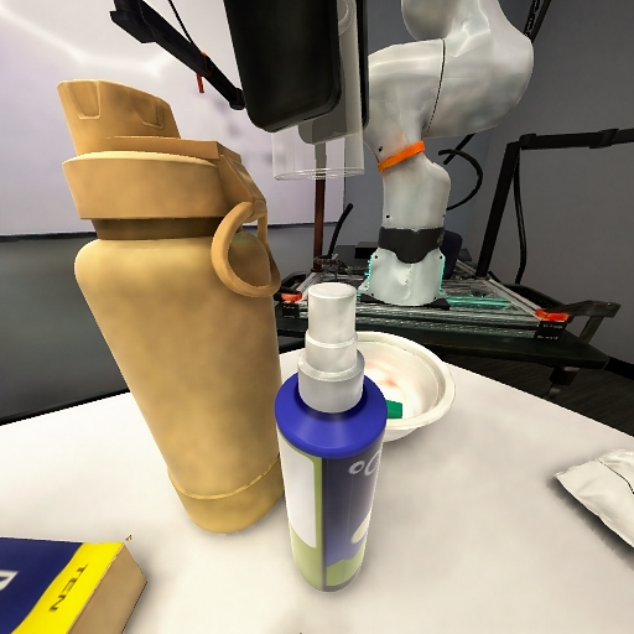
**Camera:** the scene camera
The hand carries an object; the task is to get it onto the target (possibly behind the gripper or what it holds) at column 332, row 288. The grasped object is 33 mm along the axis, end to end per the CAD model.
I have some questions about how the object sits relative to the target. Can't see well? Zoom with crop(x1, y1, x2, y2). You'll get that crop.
crop(140, 90, 400, 350)
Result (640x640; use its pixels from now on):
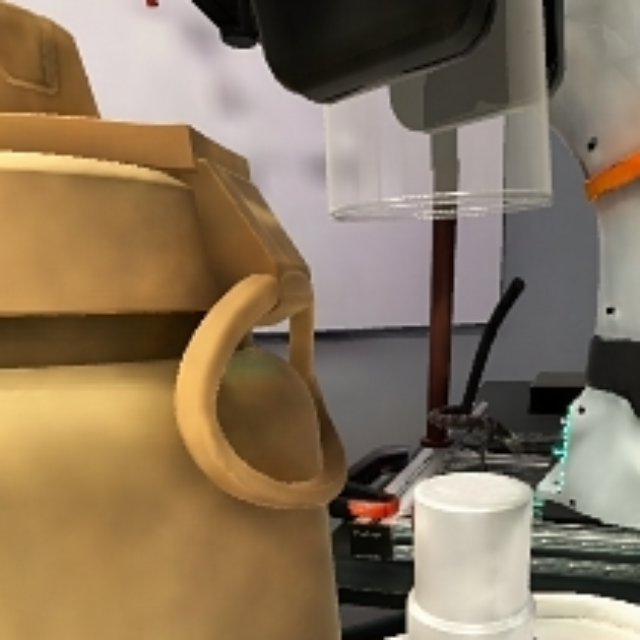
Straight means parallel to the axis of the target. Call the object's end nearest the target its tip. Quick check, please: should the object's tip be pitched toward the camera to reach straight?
Yes
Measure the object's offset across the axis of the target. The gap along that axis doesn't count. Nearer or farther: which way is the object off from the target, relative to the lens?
Farther
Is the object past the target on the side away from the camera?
Yes
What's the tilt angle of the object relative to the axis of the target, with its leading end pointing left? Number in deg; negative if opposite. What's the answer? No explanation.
-2
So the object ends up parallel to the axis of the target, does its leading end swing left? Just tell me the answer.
yes
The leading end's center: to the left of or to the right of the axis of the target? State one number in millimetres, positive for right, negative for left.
-4.4
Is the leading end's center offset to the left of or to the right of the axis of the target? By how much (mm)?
4.4 mm left
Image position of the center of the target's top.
(473, 488)
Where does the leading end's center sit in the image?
(440, 212)
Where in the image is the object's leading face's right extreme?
(552, 204)
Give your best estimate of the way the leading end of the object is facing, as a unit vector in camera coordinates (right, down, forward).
[0.06, 0.87, 0.48]
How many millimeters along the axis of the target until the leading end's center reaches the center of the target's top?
34.8 mm
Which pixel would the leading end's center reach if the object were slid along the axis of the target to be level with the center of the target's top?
(443, 483)
